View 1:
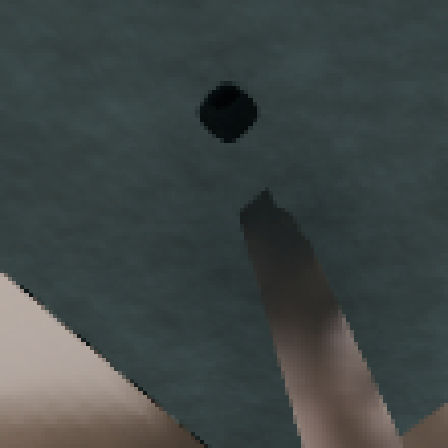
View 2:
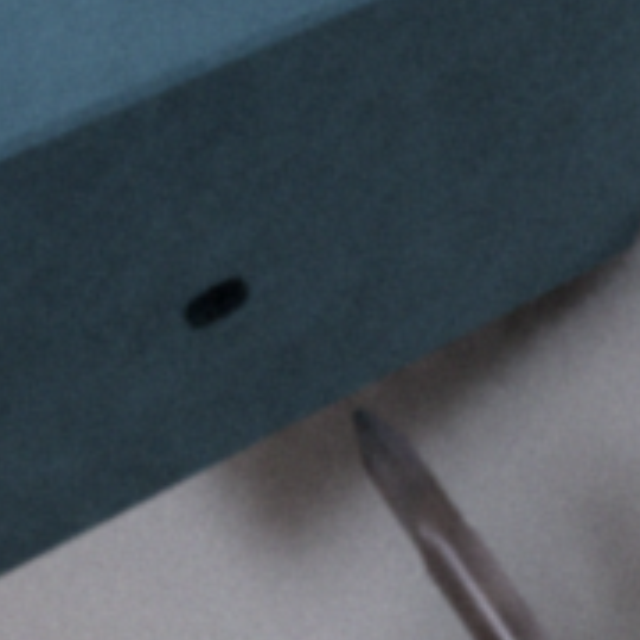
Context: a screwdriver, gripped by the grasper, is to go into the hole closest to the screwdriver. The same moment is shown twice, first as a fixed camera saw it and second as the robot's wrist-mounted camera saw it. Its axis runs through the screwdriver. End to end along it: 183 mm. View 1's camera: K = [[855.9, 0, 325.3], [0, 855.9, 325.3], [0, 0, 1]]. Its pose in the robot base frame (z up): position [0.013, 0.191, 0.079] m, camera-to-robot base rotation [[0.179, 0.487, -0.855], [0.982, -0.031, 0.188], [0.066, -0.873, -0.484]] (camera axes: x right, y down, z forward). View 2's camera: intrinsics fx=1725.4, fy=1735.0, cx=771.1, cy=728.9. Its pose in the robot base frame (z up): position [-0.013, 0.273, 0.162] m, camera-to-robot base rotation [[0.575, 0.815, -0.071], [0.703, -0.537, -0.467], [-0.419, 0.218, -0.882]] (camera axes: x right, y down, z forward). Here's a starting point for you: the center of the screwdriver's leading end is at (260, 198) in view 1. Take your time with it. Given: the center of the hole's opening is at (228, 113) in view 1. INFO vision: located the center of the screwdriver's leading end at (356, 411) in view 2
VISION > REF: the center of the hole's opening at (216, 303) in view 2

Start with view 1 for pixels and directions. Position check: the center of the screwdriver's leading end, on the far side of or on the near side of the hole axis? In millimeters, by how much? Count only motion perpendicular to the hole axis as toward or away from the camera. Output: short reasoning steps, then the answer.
View 1: leading end at (260, 198), hole at (228, 113)
View 2: leading end at (356, 411), hole at (216, 303)
Let g be the gap along the axis, d the offset away from view 1's camera, and s the offset to the right in view 1
s ≈ 0.5 mm
In view 1 it looks 8.1 mm out along the axis: 0.28 g + 0.96 d - 0.01 s = 8.1
In view 2 it looks 12.2 mm out along the axis: 0.91 g + 0.26 d - 0.34 s = 12.2
Solving: g = 12.2 mm, d = 4.9 mm
So: Far side, 4.9 mm
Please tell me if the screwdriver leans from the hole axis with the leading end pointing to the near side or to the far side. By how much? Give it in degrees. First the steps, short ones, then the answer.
If it were straight, the screwdriver would be seen about 22° from end-on
It's seen about 21° from end-on
Its rear end leans 22 - 21 = 1° to the near side, so its leading end points to the far side
So: Far side, 1 degree
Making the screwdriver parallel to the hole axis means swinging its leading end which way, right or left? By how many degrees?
Right, 1 degree
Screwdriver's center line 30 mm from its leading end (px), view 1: (321, 363)
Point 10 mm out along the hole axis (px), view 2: (287, 407)
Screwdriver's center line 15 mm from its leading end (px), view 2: (462, 565)
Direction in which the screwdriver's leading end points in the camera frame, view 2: [-0.58, -0.81, 0.10]
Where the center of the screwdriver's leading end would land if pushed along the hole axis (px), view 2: (269, 287)
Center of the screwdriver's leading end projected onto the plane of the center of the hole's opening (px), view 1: (246, 156)
